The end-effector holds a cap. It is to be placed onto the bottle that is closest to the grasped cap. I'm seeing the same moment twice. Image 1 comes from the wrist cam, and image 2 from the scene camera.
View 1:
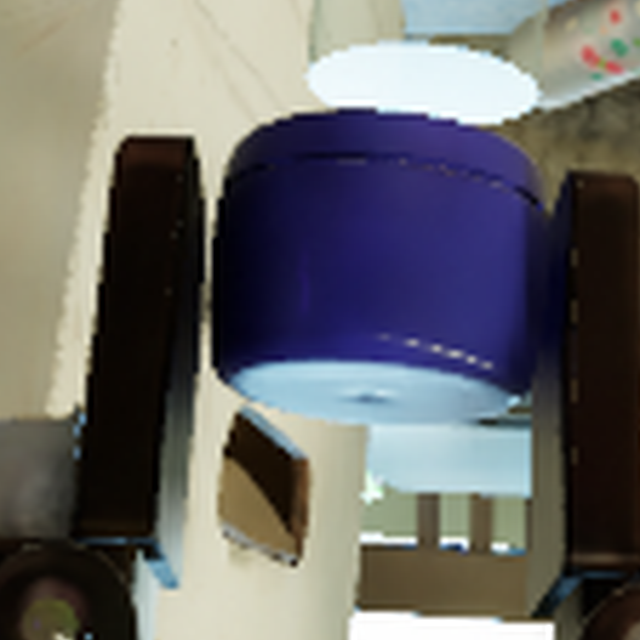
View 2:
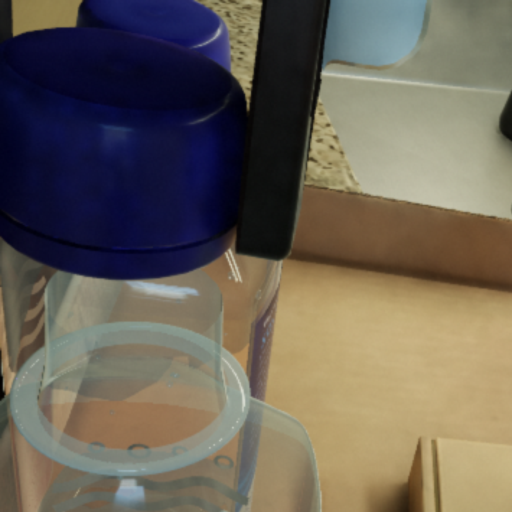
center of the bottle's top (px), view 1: (422, 89)
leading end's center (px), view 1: (386, 169)
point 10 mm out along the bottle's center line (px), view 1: (415, 185)
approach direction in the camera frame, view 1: [0.06, -0.95, 0.31]
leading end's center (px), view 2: (120, 222)
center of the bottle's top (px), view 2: (137, 296)
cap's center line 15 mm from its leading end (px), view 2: (122, 120)
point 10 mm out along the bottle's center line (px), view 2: (137, 237)
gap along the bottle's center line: 9.7 mm
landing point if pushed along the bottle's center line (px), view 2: (120, 279)
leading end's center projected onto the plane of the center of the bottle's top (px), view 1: (394, 75)
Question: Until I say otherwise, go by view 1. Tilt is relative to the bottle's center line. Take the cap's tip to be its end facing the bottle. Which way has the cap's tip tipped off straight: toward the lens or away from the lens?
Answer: Away from the lens, by 3.9°.
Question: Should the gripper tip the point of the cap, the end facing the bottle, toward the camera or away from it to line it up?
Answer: Toward the camera
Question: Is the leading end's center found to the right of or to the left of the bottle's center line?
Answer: left
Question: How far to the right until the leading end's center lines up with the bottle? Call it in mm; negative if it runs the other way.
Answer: 2.8
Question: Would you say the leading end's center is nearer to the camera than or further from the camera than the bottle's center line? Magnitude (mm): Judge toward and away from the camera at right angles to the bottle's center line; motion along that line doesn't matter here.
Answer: 3.2 mm nearer
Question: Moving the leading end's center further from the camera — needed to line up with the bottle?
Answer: yes
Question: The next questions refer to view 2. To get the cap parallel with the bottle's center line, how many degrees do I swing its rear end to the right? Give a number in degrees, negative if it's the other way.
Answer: -0.9
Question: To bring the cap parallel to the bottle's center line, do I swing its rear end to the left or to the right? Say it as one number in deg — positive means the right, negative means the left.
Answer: -0.9
